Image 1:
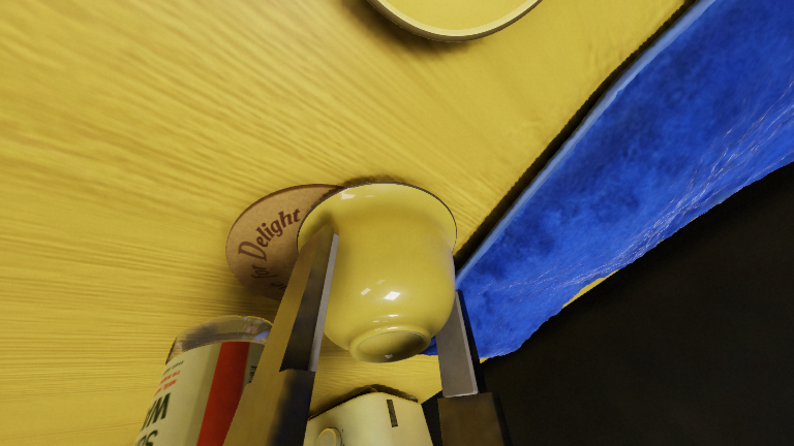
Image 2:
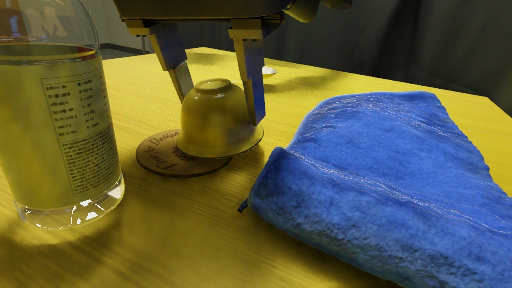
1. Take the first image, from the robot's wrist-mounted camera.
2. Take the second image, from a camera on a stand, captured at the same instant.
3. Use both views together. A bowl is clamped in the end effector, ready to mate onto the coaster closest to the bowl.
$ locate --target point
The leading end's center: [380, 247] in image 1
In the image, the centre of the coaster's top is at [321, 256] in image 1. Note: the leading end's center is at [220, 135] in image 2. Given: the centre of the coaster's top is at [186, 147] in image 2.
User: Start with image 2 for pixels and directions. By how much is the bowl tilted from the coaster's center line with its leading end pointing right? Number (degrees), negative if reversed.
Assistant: 9.1
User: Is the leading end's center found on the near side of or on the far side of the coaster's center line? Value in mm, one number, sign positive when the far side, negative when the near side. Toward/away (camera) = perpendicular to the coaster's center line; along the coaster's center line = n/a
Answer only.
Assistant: 8.6
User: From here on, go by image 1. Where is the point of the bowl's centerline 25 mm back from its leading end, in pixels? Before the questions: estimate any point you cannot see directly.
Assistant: [384, 284]
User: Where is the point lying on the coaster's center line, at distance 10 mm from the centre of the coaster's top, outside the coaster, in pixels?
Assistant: [322, 269]
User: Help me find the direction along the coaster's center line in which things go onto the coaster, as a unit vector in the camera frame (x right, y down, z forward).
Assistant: [-0.29, -0.62, 0.73]
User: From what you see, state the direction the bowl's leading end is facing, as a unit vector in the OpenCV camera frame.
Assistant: [-0.14, -0.66, 0.74]
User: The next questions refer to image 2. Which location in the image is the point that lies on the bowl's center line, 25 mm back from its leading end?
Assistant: [217, 113]
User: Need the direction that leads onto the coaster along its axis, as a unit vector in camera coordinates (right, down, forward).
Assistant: [-0.09, 0.88, 0.46]
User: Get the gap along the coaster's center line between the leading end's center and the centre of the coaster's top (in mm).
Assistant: 9.8
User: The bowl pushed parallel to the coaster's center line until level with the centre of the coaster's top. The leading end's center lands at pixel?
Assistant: [220, 143]
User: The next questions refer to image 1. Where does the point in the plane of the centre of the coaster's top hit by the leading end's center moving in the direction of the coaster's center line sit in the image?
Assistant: [376, 236]
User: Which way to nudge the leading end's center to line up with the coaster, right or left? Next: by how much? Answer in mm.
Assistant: 34.4 mm left
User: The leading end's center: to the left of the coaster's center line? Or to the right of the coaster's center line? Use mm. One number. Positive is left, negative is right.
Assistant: -34.4
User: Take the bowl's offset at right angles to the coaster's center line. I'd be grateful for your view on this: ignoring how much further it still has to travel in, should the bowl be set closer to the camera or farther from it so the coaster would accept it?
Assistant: farther
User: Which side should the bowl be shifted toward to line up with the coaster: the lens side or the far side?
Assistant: the far side
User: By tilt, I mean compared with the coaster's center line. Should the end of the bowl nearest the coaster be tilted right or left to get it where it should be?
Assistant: left
